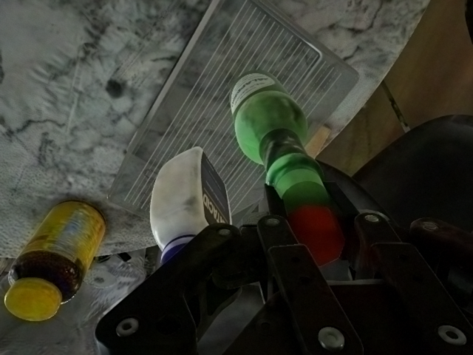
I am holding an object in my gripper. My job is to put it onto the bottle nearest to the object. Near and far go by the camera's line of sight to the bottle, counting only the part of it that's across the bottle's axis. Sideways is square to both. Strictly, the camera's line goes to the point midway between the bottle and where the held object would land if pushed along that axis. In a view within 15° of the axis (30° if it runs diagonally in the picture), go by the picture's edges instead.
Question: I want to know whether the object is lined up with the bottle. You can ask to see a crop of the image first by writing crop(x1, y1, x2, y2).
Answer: crop(260, 160, 360, 260)
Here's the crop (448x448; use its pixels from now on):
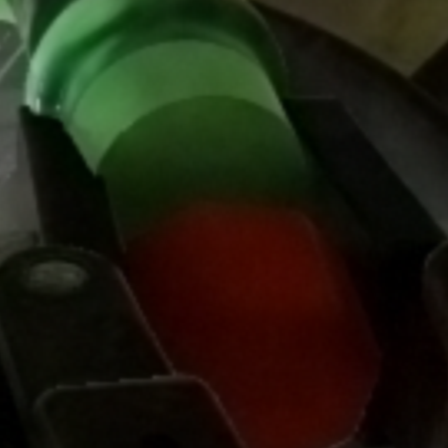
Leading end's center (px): [222, 294]
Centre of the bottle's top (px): [198, 189]
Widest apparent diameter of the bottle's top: 222 px
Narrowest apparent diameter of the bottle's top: 177 px
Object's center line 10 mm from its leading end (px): [243, 371]
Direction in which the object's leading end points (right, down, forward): [-0.02, -0.59, 0.81]
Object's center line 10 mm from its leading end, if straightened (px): [251, 360]
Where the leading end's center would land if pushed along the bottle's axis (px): [201, 246]
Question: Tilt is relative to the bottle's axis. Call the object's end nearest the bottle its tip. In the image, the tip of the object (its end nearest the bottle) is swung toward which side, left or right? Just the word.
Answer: right
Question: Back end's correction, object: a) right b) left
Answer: a
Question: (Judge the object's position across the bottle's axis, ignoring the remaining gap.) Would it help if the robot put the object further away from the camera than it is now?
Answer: No
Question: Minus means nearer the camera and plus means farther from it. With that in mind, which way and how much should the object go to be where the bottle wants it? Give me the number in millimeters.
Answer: -7 mm
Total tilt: 7.8°
